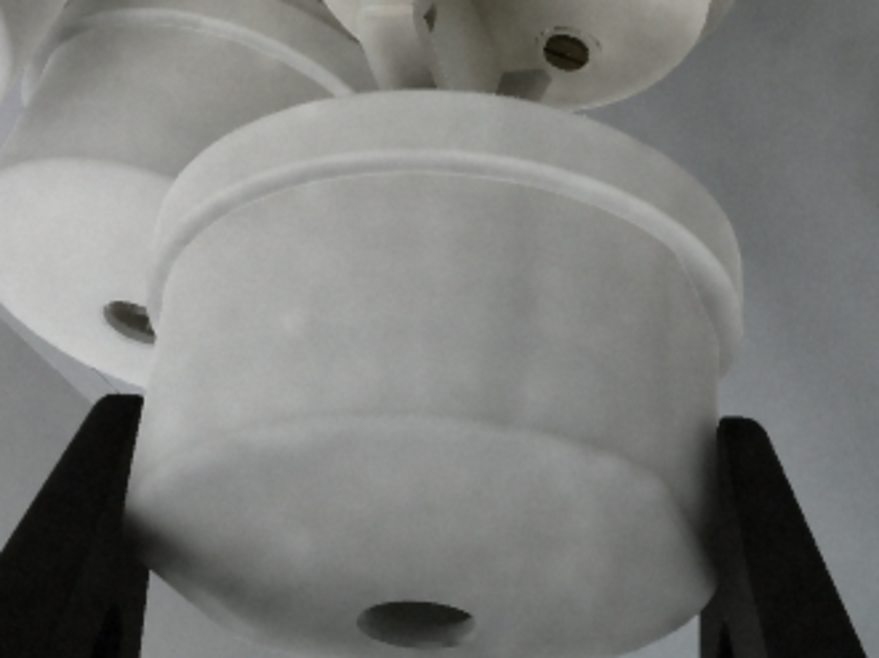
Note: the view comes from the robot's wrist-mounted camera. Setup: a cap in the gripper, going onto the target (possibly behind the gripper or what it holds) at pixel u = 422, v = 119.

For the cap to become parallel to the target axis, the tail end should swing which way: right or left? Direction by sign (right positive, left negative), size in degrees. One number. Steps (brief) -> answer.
Leading end at (449, 270)
30 mm back along its center line: (419, 609)
If it were straight, that would be at (345, 594)
The difference has a component of 75.3 px right
At about 13.35 px/mm, that's 75.3 / 13.35 = 5.6 mm
Its tail end leans asin(5.6 / 30) = 11° that way, so its leading end points left
Answer: -11
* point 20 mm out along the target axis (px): (358, 296)
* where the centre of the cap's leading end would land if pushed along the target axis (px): (489, 148)
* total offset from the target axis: 6.7 mm
